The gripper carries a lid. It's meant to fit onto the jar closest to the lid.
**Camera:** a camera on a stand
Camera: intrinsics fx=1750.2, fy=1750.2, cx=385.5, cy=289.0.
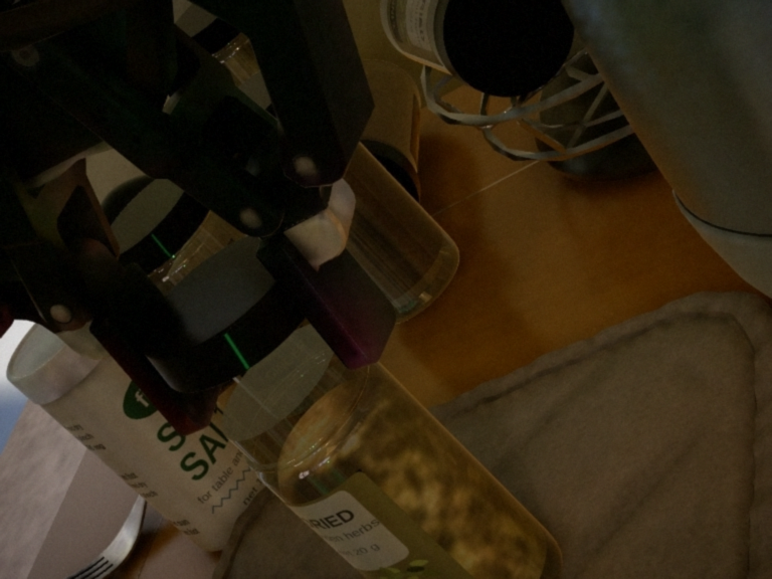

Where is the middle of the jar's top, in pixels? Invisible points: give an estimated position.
(278, 380)
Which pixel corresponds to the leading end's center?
(244, 325)
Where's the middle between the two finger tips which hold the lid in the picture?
(290, 379)
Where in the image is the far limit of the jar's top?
(256, 359)
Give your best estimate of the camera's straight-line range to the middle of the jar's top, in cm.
41.0 cm
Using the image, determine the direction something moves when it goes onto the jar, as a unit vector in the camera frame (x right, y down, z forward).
[0.64, 0.65, 0.41]
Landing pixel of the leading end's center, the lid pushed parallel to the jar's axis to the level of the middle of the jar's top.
(294, 374)
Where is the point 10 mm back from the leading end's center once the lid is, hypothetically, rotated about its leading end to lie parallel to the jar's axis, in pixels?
(214, 297)
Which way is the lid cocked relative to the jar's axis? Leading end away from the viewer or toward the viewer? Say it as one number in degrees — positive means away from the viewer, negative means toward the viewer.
1
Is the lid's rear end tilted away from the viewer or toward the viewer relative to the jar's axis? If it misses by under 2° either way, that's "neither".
neither
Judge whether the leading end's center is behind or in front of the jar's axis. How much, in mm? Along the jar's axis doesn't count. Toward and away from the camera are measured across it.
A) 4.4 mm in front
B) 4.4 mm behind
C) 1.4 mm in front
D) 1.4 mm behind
A
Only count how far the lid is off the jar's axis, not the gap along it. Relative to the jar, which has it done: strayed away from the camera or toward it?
toward
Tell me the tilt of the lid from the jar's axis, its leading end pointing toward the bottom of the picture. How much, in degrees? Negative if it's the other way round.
7
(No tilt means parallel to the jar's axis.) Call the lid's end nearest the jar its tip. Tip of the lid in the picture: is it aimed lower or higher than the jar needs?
lower
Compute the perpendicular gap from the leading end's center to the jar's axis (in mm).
5.8 mm
